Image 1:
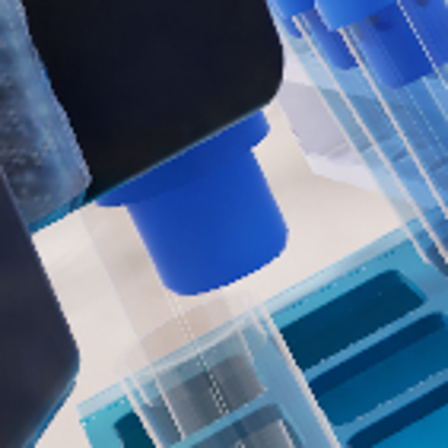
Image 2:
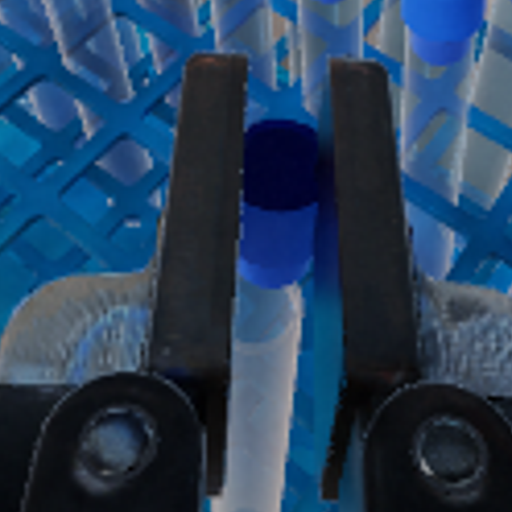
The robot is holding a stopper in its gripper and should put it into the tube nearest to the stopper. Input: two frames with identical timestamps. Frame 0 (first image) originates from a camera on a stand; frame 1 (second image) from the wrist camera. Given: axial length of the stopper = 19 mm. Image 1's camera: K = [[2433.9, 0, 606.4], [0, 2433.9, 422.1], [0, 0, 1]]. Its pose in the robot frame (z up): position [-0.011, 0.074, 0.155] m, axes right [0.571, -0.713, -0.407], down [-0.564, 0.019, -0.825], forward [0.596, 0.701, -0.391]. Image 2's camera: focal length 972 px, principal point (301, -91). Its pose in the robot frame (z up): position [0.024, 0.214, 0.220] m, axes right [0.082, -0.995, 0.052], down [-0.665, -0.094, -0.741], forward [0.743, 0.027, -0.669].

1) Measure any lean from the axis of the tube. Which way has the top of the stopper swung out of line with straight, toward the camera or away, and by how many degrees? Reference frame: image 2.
Away from the camera, 4°
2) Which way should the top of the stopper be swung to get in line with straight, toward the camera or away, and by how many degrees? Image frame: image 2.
Toward the camera, 4°
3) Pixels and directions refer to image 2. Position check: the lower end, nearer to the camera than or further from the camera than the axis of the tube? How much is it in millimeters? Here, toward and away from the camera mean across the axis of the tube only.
further, 5.0 mm
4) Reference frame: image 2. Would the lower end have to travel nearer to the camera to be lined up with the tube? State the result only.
yes
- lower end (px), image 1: (231, 267)
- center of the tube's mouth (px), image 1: (186, 333)
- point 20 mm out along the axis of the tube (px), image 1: (48, 89)
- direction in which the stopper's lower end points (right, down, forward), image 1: [0.36, 0.86, 0.35]
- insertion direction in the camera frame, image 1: [0.41, 0.83, 0.39]
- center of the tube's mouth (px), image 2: (255, 303)
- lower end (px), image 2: (272, 256)
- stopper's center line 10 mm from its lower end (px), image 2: (276, 209)
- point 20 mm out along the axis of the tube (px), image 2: (259, 217)
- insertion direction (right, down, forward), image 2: [-0.05, 0.74, 0.67]
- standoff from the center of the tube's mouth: 2.3 mm
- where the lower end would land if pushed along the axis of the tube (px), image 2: (271, 265)
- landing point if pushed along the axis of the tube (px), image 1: (245, 294)
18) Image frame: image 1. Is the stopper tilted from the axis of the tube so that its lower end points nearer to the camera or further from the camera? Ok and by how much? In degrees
nearer, 2°
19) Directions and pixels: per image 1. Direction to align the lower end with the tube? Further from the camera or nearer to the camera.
nearer
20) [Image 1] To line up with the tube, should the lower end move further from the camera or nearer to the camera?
nearer
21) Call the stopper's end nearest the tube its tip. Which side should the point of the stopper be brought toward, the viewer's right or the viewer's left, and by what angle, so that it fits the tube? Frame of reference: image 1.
The viewer's right, 4°
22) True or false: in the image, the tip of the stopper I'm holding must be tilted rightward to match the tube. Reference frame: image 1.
True
